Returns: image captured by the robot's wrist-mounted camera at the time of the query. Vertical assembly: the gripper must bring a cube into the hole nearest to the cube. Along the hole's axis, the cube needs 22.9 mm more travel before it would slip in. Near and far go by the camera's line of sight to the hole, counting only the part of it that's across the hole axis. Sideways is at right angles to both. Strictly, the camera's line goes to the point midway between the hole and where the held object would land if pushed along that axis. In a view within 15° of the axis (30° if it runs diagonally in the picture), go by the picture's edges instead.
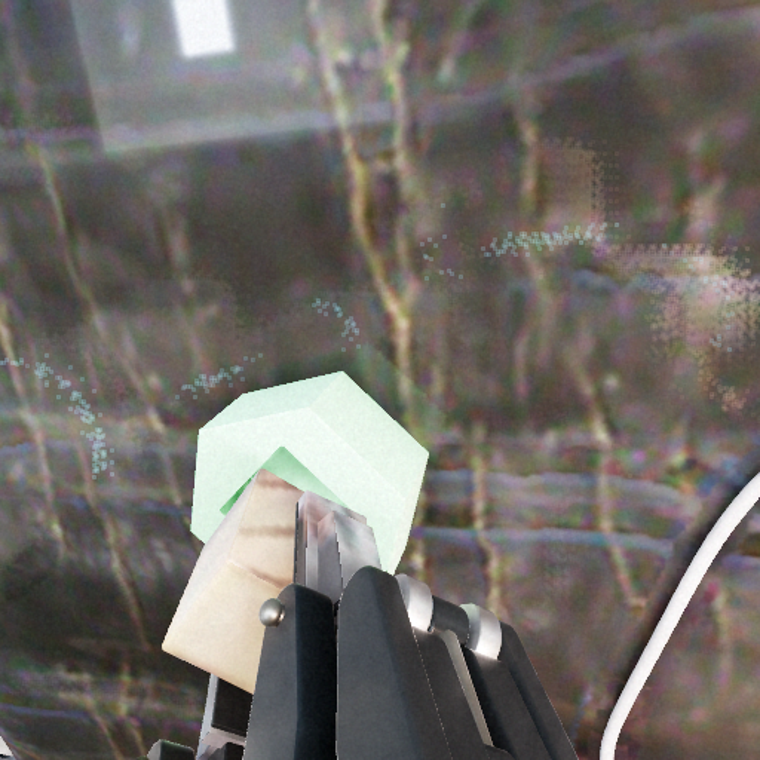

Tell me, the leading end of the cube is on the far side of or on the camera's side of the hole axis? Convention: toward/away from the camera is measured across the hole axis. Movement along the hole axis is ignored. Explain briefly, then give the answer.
Leading end at (282, 535), hole at (290, 517)
Gap along the axis ≈ 22.9 mm
Pushed straight in, it lands at (315, 489)
Its miss has a component of 37.2 px towards the camera
Scale that way ≈ 2.75 px/mm
Offset = 37.2 / 2.75 = 13.5 mm
Answer: camera's side

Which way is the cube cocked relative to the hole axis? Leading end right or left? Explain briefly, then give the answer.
Leading end at (282, 535)
30 mm back along its center line: (257, 624)
If it were straight, that would be at (224, 613)
The difference has a component of 33.2 px right
At about 4.66 px/mm, that's 33.2 / 4.66 = 7.1 mm
Its tail end leans asin(7.1 / 30) = 14° that way, so its leading end points left
Answer: left

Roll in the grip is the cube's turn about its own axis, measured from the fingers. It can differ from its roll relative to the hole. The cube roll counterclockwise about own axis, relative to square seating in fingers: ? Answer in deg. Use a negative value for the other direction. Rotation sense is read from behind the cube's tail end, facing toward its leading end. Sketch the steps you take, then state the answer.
Across its leading end, its midline runs from (231, 507) to (331, 562)
Square in the fingers, that would run from (231, 507) to (331, 562)
So it's rolled about 0°
Answer: 0

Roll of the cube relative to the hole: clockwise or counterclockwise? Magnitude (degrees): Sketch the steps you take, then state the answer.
Across its leading end, its midline runs from (231, 507) to (331, 562)
Matched to the hole, that would run from (234, 503) to (327, 566)
So it's rolled about 6° counterclockwise
Answer: counterclockwise, 6°

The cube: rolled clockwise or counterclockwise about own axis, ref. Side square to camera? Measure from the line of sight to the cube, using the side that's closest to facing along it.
clockwise
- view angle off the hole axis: 41°
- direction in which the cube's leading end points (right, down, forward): [0.05, -0.44, 0.90]
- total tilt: 14°
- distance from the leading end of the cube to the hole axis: 13.6 mm
